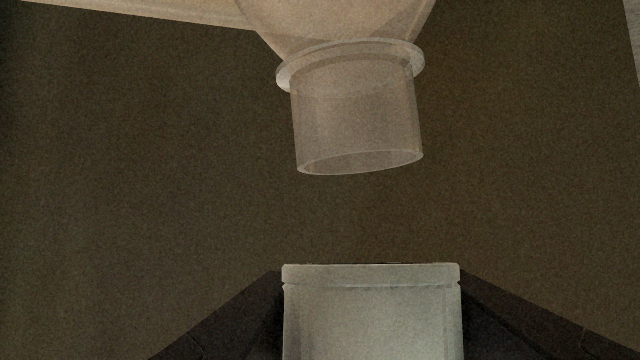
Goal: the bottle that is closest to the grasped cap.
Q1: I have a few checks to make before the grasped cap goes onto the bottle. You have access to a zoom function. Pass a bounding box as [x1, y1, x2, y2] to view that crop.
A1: [180, 50, 490, 360]
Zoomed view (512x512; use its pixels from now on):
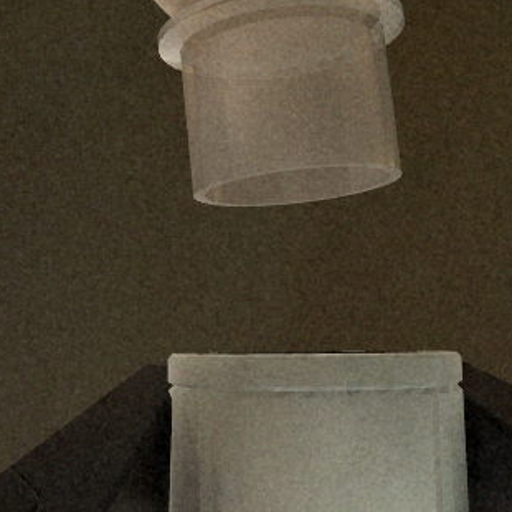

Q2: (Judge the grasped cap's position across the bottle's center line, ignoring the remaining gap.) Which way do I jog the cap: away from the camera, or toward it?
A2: away

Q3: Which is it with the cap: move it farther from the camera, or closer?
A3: Move it farther from the camera, 2.9 mm.

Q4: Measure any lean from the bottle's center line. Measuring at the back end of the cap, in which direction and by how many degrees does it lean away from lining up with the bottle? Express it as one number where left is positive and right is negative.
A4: +5°

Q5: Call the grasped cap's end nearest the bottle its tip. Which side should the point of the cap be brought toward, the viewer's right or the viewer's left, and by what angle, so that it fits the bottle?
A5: The viewer's left, 5°

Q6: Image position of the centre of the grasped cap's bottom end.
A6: (312, 352)

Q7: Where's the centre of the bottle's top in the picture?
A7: (297, 187)

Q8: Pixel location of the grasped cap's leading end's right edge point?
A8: (459, 351)

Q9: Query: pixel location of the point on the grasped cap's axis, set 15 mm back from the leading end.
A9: (315, 490)

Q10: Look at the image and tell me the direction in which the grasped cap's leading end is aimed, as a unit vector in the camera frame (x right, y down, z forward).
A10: [-0.01, -0.99, 0.15]

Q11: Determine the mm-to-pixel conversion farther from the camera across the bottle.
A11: 1.5

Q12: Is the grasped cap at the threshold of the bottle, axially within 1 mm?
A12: no

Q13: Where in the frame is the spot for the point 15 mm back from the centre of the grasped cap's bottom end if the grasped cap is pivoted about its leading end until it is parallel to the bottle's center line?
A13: (327, 490)

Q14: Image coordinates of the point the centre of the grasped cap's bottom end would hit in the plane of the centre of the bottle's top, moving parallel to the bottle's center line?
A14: (294, 183)

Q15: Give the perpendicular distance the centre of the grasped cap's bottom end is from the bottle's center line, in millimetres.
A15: 2.9 mm
